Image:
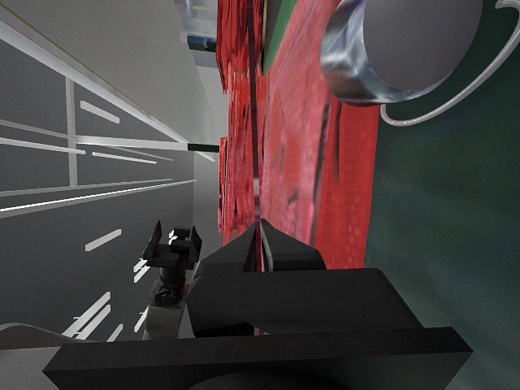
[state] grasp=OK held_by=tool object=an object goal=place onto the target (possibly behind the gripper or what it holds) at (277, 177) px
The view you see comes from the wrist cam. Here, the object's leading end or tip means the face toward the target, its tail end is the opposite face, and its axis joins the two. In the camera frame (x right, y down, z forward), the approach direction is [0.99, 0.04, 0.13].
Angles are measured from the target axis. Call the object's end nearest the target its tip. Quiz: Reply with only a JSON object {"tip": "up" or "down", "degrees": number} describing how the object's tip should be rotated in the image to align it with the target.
{"tip": "down", "degrees": 5}
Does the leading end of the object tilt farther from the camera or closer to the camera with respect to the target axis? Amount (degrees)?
closer, 7°
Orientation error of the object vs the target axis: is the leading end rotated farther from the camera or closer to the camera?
closer
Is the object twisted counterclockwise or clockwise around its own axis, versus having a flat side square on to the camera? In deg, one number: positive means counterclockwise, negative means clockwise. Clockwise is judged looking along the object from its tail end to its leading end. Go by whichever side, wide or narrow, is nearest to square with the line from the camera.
-3
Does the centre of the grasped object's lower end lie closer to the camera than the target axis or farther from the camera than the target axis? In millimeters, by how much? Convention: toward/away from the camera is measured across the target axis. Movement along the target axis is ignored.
Can't tell exactly from this view: somewhere between 15.0 mm closer and 5.0 mm farther. A closer look or another angle would help.
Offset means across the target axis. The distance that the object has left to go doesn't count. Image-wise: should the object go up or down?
Down
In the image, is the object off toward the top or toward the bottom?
Top
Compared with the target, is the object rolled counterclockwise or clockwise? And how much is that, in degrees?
clockwise, 4°
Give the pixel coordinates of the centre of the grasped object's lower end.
(258, 167)
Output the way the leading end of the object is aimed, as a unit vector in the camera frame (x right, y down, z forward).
[1.00, -0.03, 0.01]
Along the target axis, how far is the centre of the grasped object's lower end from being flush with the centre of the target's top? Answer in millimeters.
20.1 mm
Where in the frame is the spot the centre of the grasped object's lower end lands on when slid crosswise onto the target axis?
(258, 176)
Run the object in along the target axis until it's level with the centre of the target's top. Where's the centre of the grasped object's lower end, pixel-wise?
(277, 169)
